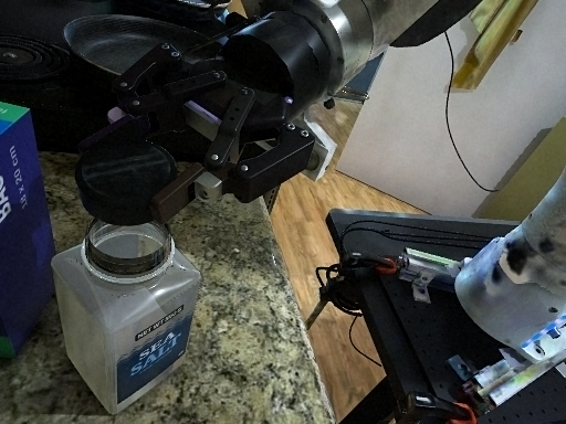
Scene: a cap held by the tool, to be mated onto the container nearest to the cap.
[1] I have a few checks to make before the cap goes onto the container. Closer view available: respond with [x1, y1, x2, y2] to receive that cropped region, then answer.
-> [40, 110, 220, 290]
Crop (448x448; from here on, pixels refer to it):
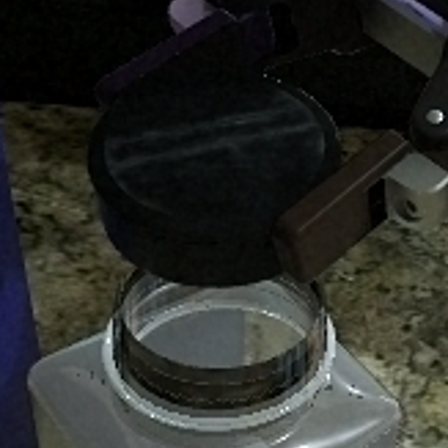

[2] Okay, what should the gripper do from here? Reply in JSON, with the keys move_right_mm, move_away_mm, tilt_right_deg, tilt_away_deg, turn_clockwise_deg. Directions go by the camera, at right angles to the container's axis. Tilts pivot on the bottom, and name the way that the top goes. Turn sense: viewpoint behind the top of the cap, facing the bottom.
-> {"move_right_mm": -0.1, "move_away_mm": -13.9, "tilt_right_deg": 6, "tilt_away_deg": 8, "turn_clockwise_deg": 0}
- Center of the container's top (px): [224, 297]
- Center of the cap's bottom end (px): [226, 201]
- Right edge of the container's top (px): [327, 297]
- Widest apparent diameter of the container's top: 213 px
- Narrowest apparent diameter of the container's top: 141 px
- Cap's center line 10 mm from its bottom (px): [222, 172]
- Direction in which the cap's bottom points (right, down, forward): [-0.21, 0.63, 0.75]
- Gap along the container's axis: 19.6 mm
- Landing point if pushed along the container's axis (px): [225, 259]
